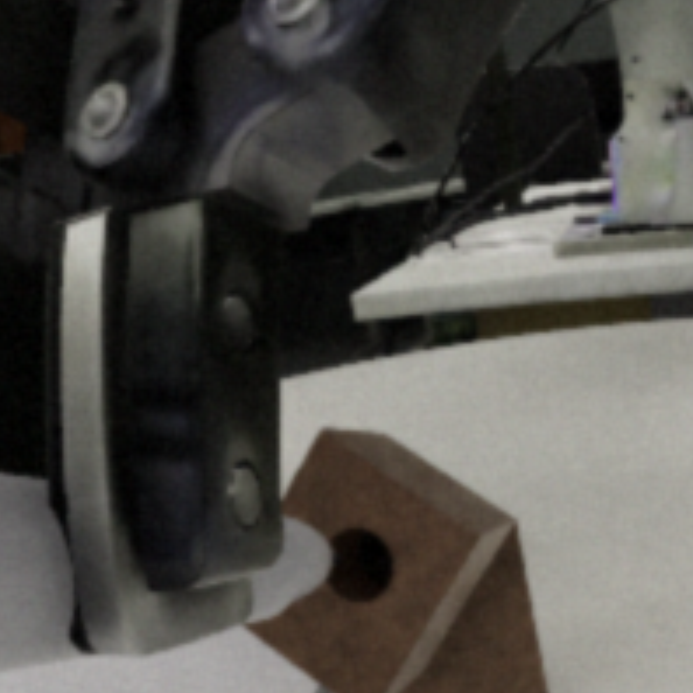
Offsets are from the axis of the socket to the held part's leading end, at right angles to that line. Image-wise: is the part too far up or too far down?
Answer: Too far up

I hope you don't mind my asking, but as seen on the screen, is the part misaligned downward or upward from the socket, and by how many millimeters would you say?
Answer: Upward, 3 mm

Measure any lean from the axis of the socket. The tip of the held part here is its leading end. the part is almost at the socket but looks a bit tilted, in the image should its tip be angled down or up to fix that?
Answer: its tip should be angled up.

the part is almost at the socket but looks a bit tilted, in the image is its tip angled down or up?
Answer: its tip is angled down.
